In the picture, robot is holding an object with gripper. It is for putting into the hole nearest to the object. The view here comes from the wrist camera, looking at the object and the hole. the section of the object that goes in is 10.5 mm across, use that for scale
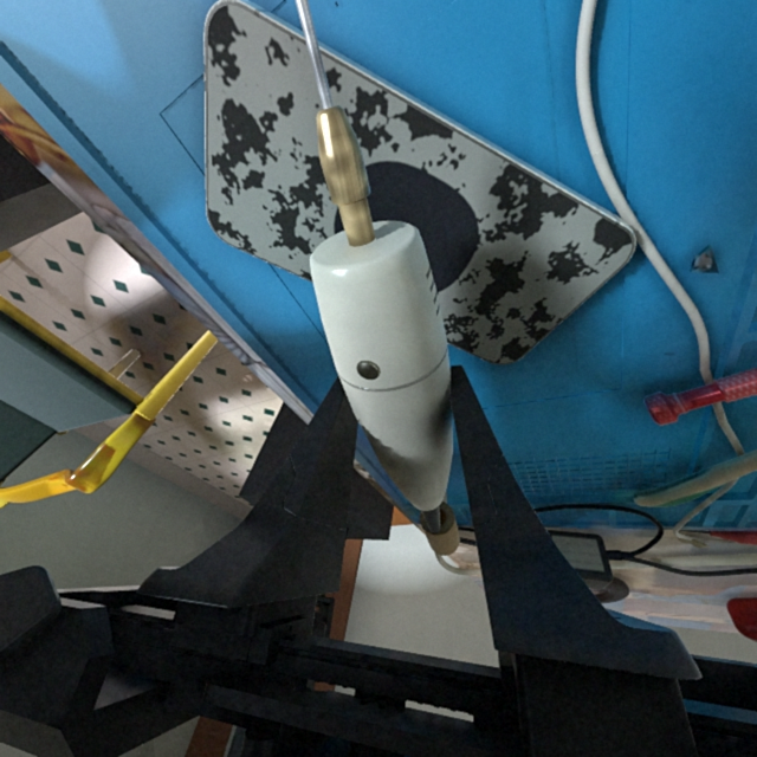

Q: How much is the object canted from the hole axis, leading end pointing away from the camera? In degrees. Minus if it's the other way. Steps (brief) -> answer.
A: Leading end at (434, 528)
50 mm back along its center line: (423, 484)
If it were straight, that would be at (421, 489)
The difference has a component of 3.7 px farther from the camera
At about 1.96 px/mm, that's 3.7 / 1.96 = 1.9 mm
Its tail end leans asin(1.9 / 50) = 2° that way, so its leading end points closer to the camera
=> -2

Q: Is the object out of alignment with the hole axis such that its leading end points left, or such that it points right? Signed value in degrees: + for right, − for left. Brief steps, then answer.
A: Leading end at (434, 528)
50 mm back along its center line: (423, 484)
If it were straight, that would be at (421, 489)
The difference has a component of 3.7 px right
At about 2.08 px/mm, that's 3.7 / 2.08 = 1.8 mm
Its tail end leans asin(1.8 / 50) = 2° that way, so its leading end points left
=> -2

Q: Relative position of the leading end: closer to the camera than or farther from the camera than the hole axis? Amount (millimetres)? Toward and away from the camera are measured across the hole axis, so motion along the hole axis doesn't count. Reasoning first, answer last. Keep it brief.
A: Leading end at (434, 528), hole at (436, 517)
Gap along the axis ≈ 2.1 mm
Pushed straight in, it lands at (435, 529)
Its miss has a component of 11.7 px closer to the camera
Scale that way ≈ 1.73 px/mm
Offset = 11.7 / 1.73 = 6.8 mm
=> Closer, 6.8 mm
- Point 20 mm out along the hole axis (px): (432, 502)
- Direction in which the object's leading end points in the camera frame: [0.22, 0.72, 0.65]
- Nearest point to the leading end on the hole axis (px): (436, 515)
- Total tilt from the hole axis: 3°
